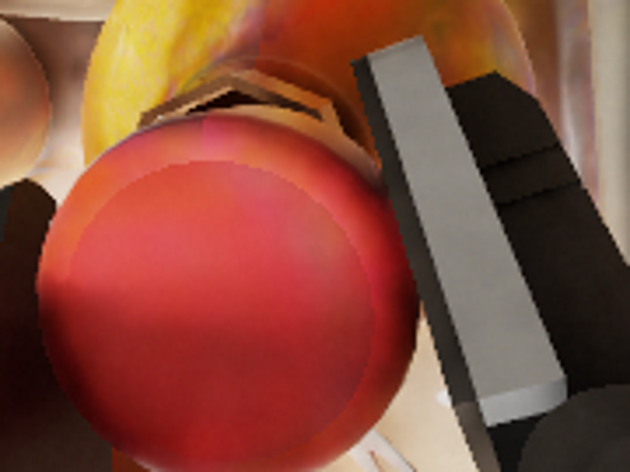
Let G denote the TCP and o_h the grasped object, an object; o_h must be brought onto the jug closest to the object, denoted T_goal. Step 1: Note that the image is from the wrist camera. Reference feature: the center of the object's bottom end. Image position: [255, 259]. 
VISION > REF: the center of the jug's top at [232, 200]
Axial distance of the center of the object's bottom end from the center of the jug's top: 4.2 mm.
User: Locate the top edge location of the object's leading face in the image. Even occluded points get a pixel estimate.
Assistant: [257, 104]
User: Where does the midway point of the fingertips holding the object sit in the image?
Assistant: [219, 218]
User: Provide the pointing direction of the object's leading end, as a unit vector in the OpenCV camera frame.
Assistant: [0.16, -0.19, 0.97]
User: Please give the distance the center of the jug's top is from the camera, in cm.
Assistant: 8.8 cm
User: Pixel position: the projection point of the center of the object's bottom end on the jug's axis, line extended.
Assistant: [224, 207]
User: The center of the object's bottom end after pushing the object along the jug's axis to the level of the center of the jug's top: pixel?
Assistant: [262, 249]
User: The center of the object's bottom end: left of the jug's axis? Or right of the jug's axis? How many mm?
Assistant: 3.7 mm right
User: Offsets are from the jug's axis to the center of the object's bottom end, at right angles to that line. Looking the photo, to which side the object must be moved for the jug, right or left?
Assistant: Left
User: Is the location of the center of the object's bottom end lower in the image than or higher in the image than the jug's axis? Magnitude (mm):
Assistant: 6.0 mm lower
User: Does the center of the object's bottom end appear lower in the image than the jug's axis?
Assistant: yes
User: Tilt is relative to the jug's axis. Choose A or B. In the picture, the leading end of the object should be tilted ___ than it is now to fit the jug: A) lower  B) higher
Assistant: B
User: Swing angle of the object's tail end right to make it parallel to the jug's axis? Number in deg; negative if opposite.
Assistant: -1
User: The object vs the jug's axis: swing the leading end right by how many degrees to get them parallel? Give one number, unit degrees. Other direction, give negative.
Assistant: 1
